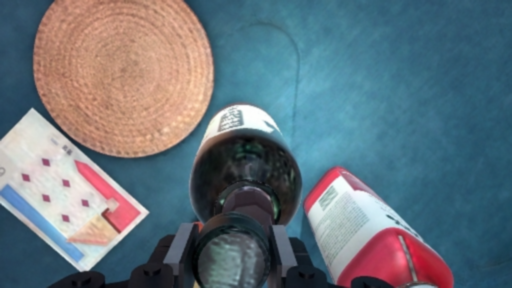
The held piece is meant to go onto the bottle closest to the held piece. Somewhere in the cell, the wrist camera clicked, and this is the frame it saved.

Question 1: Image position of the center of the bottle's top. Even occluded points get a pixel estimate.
x=249, y=227
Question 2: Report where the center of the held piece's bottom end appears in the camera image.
x=232, y=245
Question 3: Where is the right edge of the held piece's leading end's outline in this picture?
x=267, y=244
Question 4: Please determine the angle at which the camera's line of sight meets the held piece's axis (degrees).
22°
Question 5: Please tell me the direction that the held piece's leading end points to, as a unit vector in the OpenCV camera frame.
[-0.05, -0.10, 0.99]
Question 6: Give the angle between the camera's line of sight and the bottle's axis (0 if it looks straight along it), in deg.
26°
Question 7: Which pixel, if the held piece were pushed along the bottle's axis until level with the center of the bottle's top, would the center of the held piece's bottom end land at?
x=232, y=236
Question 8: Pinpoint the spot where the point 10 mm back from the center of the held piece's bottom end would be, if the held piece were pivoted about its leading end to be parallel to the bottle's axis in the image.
x=231, y=258
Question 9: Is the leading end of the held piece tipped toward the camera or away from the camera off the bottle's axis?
away
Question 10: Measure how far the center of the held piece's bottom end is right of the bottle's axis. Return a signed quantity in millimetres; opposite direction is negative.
-7.3
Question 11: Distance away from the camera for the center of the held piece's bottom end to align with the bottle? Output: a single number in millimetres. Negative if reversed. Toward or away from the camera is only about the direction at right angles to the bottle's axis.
-3.8
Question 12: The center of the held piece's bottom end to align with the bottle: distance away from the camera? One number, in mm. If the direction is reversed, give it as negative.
-3.8
